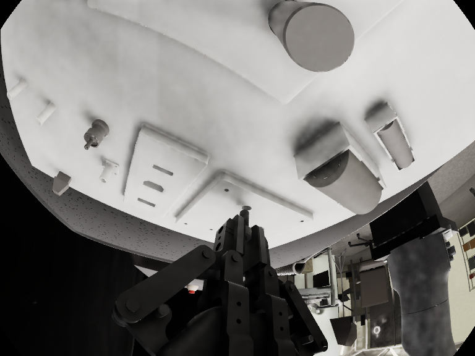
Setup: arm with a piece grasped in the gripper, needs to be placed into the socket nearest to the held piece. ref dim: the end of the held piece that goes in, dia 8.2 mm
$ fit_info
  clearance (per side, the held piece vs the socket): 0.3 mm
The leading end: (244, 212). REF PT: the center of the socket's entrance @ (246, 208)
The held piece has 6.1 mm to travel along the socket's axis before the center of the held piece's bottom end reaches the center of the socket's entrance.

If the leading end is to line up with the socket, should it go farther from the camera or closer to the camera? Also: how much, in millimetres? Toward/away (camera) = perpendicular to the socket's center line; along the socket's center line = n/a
Farther, 2.7 mm
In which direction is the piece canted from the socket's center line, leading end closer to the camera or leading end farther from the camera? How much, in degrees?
Can't tell exactly from this view: probably between 2 deg farther and 32 deg farther. A closer look or another angle would help.
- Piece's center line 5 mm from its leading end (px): (244, 216)
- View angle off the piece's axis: 43 deg
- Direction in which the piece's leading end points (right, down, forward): [0.07, -0.54, 0.84]
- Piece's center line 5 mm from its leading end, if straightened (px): (244, 218)
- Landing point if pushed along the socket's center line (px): (244, 206)
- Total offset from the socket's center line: 3.1 mm
